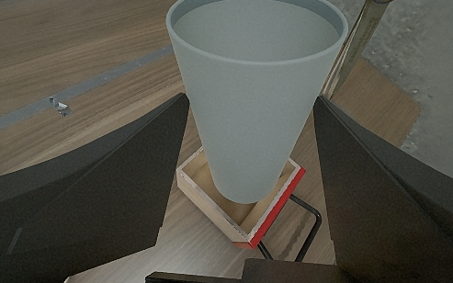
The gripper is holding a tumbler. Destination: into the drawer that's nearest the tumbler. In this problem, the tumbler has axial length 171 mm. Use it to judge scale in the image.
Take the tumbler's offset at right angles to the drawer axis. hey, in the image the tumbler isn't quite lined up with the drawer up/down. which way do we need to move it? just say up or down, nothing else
up
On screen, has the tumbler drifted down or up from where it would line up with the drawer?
Down
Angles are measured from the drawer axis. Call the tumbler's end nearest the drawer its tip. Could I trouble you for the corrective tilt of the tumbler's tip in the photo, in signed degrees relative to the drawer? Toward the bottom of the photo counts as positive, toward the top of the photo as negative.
-11°
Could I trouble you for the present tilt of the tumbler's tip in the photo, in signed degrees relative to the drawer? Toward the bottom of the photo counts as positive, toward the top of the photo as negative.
+11°
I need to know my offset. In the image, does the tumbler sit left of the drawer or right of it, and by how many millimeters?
Left of it, 3 mm
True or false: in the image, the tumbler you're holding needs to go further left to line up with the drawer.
False
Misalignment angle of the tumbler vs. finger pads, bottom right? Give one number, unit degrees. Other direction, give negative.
-3
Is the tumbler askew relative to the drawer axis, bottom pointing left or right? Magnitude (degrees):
12 degrees right
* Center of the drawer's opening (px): [242, 168]
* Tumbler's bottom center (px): [244, 171]
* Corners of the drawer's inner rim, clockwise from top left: [180, 169], [238, 116], [296, 167], [248, 235]
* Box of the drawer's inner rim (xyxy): [180, 116, 296, 235]
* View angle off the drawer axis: 22 degrees
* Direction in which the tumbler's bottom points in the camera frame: [-0.02, 0.65, 0.76]
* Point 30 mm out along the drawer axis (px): [248, 160]
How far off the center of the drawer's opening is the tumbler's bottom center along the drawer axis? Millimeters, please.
Unclear from this far: roughly 19 to 47 mm. A closer look would help.
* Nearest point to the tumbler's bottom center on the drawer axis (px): [247, 162]
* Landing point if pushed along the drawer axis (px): [240, 176]
